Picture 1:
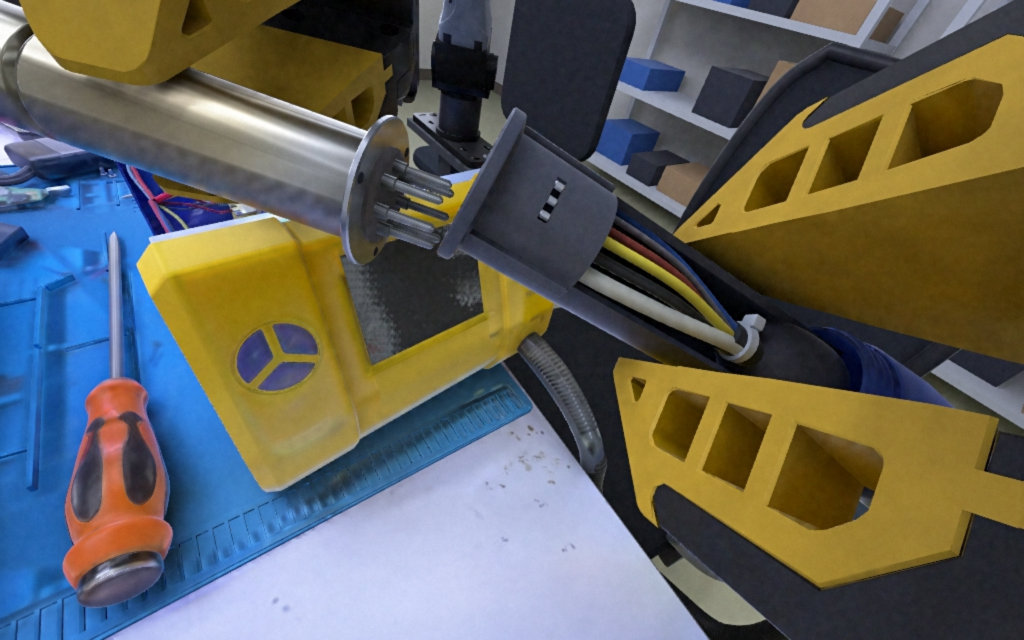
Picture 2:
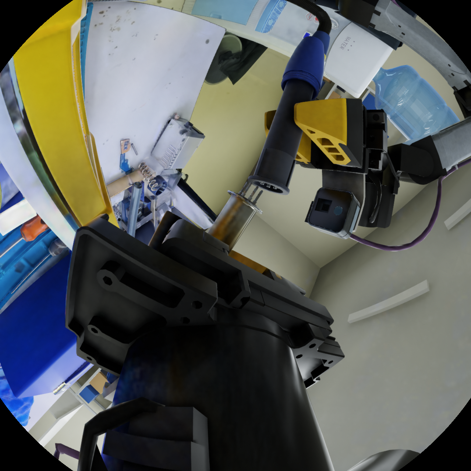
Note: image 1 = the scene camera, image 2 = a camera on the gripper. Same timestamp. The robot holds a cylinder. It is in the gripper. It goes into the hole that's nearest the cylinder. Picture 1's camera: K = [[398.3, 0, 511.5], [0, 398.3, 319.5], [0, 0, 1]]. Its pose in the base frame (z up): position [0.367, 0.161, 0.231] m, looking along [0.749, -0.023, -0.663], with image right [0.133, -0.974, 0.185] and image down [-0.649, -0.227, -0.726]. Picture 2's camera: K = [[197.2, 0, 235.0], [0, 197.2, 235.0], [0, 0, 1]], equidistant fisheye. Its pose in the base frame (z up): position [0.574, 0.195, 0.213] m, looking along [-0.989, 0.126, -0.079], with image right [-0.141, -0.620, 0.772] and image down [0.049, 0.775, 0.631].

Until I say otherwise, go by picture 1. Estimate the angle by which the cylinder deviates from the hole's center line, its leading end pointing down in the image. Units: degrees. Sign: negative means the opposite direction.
-11
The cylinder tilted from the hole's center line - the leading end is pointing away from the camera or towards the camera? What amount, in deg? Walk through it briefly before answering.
If it were straight, the cylinder would be seen about 91° from end-on
It's seen about 100° from end-on
Its rear end leans 100 - 91 = 9° away from the camera, so its leading end points towards the camera
Answer: Towards, 9 degrees
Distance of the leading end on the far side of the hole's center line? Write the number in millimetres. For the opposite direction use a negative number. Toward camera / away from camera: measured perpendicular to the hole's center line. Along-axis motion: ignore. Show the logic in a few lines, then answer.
Picture 1: leading end at (443, 216), hole at (473, 183)
Picture 2: leading end at (255, 186), hole at (268, 187)
Let g be the gap along the axis, d the offset away from picture 1's camera, and s the offset downward in picture 1
s ≈ 8.4 mm
In picture 1 it looks 2.1 mm out along the axis: 1.0 g = 2.1
In picture 2 it looks -8.5 mm across the axis (right is positive): -0.51 d - 0.86 s = -8.5
Solving: g = 2.1 mm, d = 2.5 mm
Answer: 2.5
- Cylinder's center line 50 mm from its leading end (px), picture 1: (192, 128)
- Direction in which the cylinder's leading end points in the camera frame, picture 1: [0.95, 0.32, 0.06]
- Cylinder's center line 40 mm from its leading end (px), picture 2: (224, 234)
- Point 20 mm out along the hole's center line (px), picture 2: (258, 214)
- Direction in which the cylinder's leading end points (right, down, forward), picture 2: [0.55, -0.83, -0.08]
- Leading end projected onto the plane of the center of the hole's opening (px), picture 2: (256, 183)
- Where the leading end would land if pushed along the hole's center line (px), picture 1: (453, 222)
